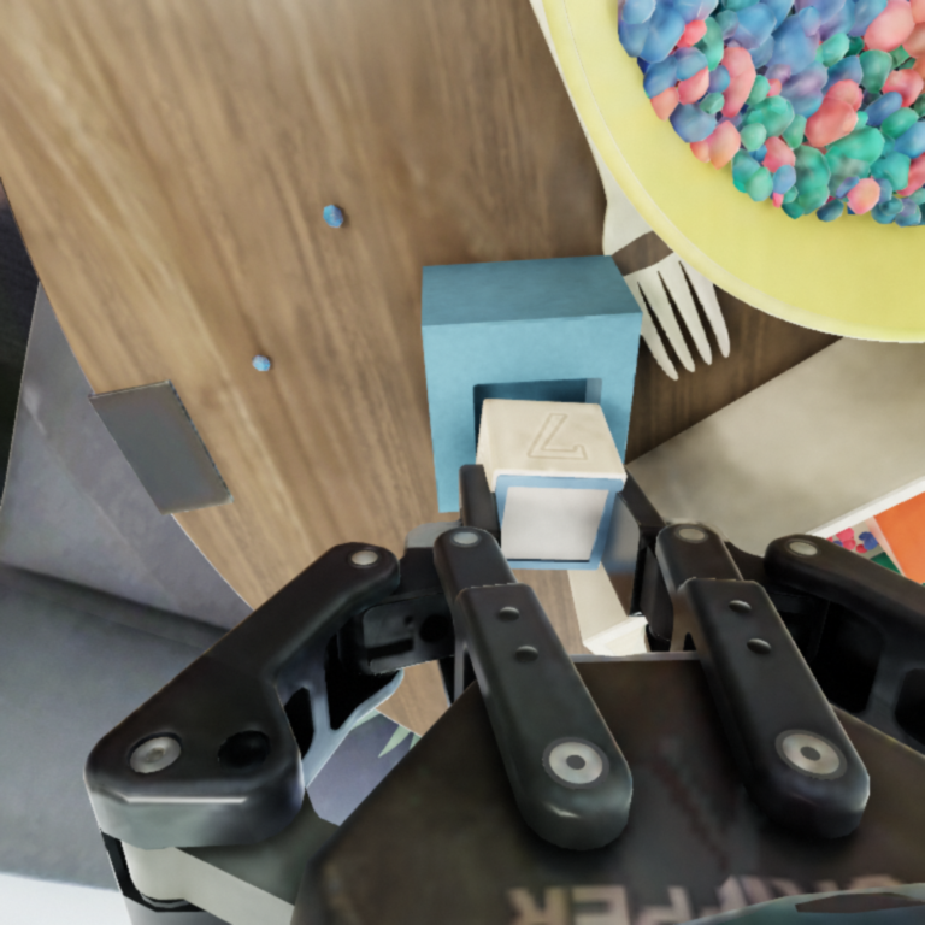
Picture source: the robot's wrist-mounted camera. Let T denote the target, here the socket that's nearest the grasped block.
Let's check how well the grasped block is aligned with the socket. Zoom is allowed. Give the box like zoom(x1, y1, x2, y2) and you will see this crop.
zoom(420, 310, 660, 550)
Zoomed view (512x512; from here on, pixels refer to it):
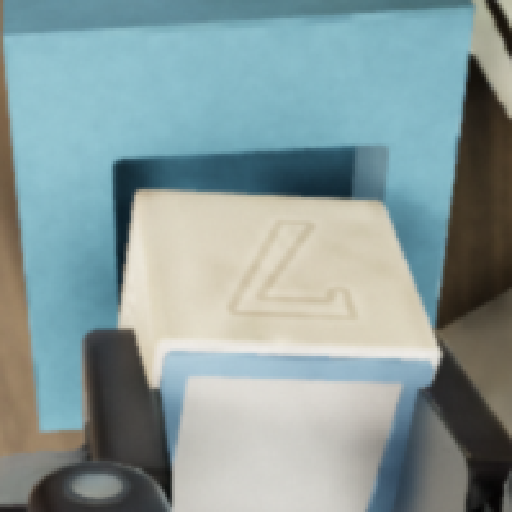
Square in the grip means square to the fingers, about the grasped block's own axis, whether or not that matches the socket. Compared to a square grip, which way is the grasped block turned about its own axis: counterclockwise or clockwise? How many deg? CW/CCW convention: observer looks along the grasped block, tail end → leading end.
Clockwise, 3.8 deg
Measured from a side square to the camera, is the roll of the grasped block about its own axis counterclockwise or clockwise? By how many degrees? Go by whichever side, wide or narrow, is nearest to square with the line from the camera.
Clockwise, 19.4 deg
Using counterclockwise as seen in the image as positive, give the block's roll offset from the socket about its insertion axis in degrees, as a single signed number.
-7.7
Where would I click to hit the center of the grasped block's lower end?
[241, 293]
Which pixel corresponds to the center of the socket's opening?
[248, 264]
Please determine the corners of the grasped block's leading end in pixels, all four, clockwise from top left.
[134, 185], [385, 195], [336, 389], [109, 383]
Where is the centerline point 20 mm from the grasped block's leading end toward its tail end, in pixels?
[267, 399]
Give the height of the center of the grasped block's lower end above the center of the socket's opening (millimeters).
6.6 mm
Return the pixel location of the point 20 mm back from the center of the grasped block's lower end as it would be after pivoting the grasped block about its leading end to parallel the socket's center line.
[262, 398]
